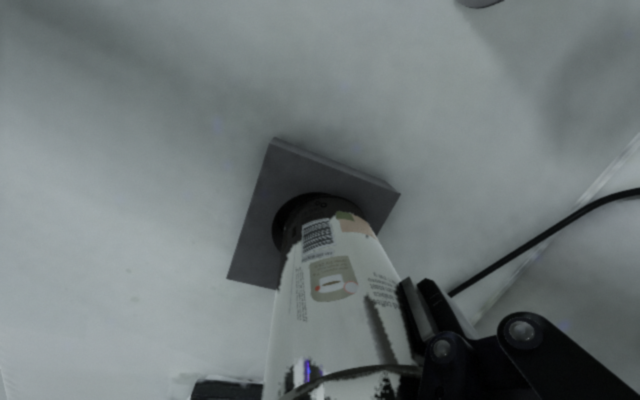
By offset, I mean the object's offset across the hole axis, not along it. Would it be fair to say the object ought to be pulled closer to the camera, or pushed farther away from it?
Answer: pulled
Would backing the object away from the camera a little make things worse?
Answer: Yes
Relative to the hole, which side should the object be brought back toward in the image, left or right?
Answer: Left
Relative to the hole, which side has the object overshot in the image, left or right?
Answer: Right
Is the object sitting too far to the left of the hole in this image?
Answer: No
